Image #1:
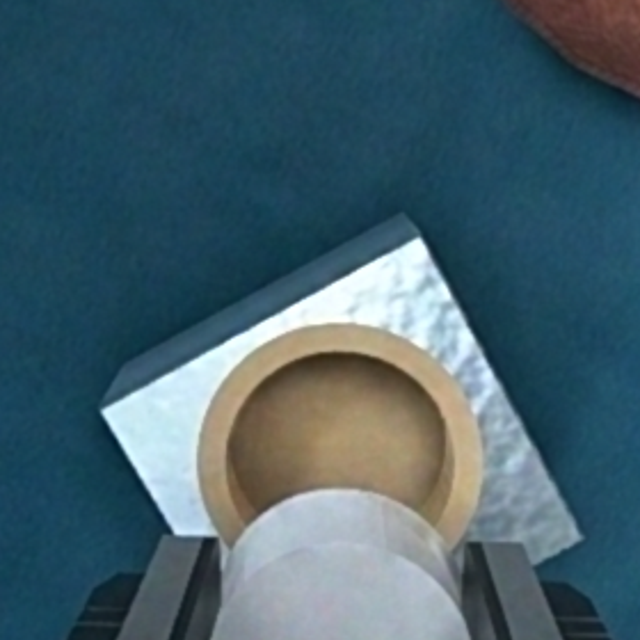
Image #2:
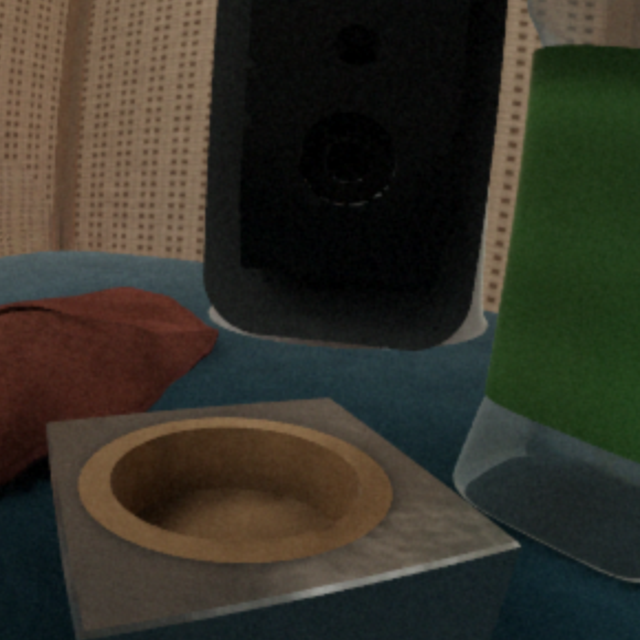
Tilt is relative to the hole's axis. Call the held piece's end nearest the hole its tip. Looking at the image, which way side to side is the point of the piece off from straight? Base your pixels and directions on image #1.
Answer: Right
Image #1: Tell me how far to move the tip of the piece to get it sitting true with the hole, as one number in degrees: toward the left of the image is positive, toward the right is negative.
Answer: 2.6°
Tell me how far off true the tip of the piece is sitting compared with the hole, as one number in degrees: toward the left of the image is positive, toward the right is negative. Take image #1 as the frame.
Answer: -2.6°
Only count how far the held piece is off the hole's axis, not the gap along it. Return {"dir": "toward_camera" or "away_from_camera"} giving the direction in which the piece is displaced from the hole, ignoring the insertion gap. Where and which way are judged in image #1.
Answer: {"dir": "away_from_camera"}
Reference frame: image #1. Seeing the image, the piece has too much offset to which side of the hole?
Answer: The left
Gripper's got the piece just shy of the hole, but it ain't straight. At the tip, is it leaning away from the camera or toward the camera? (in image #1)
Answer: Away
